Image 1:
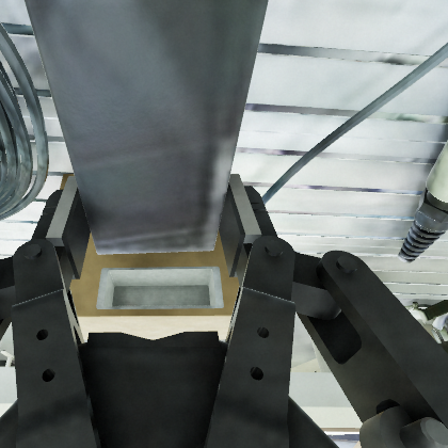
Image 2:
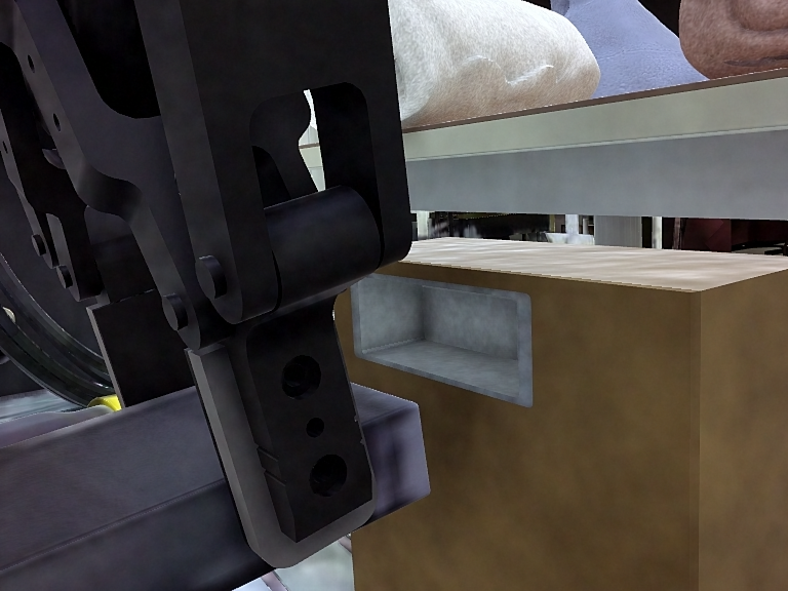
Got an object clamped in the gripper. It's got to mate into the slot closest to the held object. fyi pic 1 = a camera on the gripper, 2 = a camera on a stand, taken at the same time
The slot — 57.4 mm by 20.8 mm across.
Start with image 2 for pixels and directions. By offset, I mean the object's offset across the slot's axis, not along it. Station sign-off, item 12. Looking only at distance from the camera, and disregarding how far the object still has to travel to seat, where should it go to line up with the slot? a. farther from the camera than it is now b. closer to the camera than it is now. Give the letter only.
b
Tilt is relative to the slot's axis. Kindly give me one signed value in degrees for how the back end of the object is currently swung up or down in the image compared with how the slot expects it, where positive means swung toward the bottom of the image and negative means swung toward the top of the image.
+6°
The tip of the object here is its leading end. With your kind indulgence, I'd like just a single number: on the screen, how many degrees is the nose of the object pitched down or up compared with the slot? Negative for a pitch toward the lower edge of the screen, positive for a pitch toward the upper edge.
+6°
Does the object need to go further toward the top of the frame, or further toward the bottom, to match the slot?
Further toward the top
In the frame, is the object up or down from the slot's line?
It's down from the line in the frame.
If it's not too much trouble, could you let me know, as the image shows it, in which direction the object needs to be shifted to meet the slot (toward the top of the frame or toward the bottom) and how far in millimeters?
Toward the top of the frame, 14.3 mm
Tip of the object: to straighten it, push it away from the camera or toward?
Away
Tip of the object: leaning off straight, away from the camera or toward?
Toward
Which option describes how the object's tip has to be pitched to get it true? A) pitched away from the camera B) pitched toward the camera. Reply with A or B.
A
